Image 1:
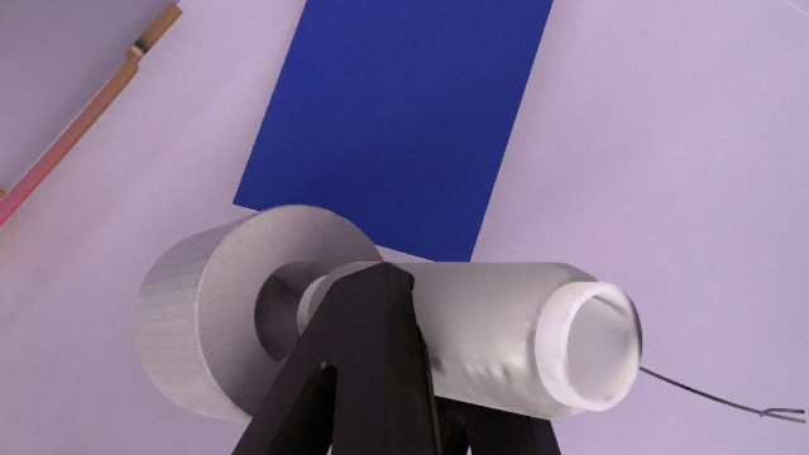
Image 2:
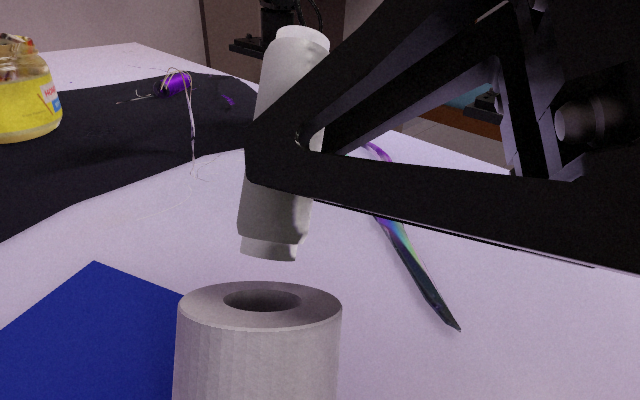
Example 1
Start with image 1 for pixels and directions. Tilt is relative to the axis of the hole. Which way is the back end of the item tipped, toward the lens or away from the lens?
Away from the lens

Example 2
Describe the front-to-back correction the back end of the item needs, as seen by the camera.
Leaning toward the camera

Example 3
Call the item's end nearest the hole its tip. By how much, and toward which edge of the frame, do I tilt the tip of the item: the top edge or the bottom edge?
5.4° toward the bottom edge

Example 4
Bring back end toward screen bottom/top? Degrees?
Toward screen top, 5.4°

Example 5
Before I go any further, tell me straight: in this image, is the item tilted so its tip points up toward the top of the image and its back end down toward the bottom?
Yes
